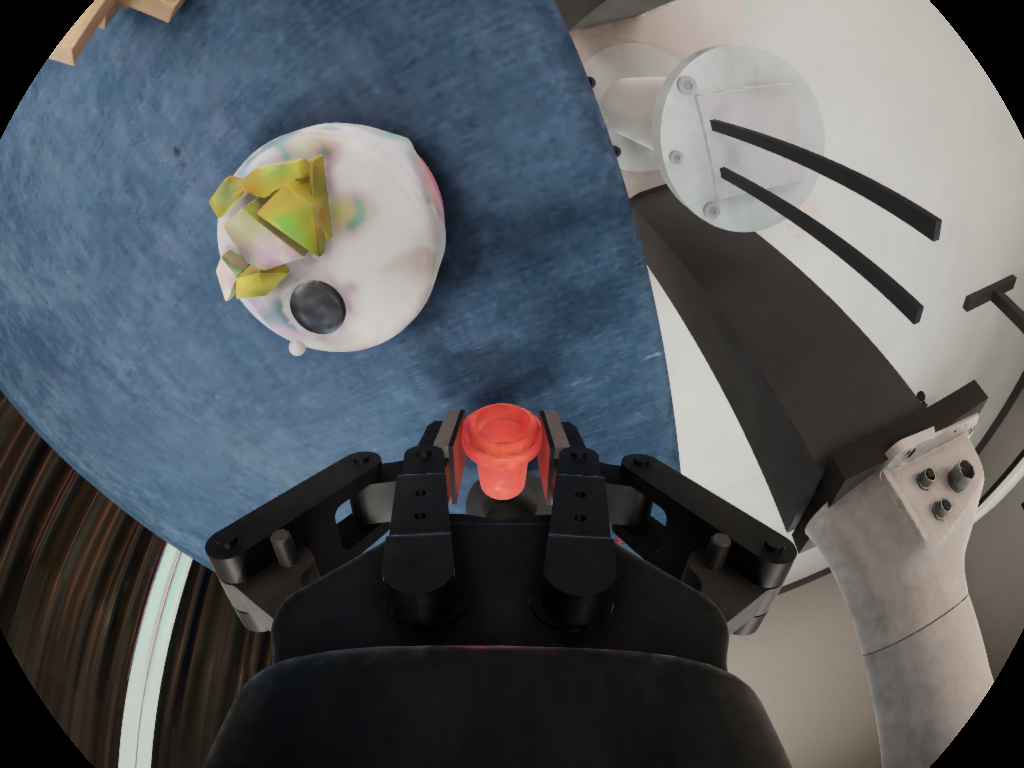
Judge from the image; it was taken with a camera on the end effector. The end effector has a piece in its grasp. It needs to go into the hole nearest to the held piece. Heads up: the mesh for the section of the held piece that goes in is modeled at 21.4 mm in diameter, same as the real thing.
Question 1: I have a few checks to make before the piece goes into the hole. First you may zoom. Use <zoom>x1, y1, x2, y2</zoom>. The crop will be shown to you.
<zoom>440, 410, 600, 570</zoom>
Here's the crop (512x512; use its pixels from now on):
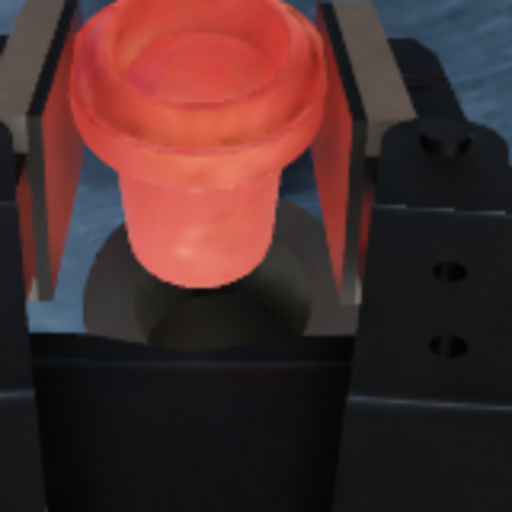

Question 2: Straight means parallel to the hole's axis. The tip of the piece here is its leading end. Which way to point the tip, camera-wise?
Away from the camera.

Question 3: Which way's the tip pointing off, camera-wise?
Toward the camera.

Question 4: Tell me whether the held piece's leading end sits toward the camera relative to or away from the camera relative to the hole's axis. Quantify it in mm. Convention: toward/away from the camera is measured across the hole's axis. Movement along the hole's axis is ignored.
Toward, 0.2 mm

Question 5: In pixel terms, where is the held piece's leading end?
[200, 240]

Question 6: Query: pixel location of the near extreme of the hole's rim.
[223, 377]

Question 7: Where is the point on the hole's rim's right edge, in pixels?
[311, 297]

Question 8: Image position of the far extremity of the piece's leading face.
[200, 189]

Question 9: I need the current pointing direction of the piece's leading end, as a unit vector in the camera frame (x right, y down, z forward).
[-0.01, 0.83, 0.56]

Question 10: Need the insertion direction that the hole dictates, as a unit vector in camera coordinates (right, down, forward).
[-0.01, 0.73, 0.68]

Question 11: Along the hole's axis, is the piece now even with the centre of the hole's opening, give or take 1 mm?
No

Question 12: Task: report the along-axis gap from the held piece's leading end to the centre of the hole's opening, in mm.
16.6 mm

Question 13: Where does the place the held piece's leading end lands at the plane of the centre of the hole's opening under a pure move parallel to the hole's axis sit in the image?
[201, 300]
